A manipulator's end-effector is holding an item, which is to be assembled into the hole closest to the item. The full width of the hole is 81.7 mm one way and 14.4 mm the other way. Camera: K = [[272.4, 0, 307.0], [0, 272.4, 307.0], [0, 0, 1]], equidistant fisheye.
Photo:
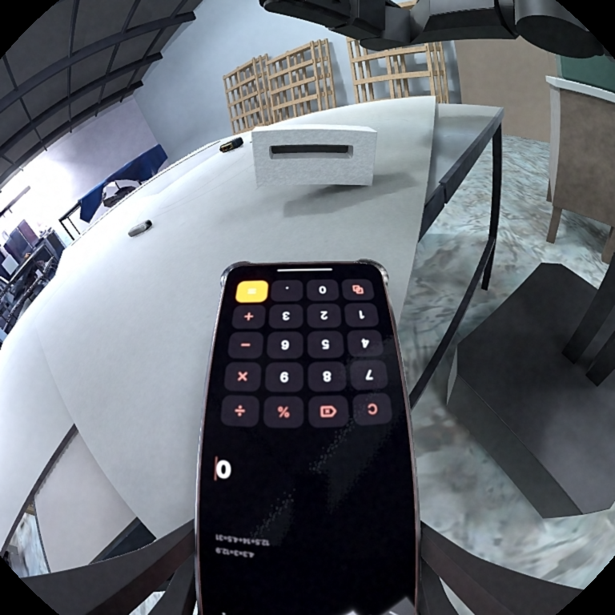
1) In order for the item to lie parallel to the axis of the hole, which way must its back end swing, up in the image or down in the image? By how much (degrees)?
up, 11.4°
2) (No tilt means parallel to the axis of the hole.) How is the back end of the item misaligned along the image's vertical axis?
Tilted down
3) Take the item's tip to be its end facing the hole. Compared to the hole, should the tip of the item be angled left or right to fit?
Left.
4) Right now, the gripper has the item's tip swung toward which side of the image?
Right
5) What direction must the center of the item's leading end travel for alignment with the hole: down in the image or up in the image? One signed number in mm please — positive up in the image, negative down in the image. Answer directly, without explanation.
18.1
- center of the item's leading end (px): (304, 264)
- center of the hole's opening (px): (311, 151)
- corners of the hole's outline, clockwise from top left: (268, 145), (353, 145), (352, 158), (269, 159)
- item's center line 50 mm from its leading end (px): (304, 363)
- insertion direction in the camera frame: [-0.05, -0.71, 0.71]
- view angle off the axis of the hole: 12.8°
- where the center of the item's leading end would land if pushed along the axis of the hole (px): (297, 168)
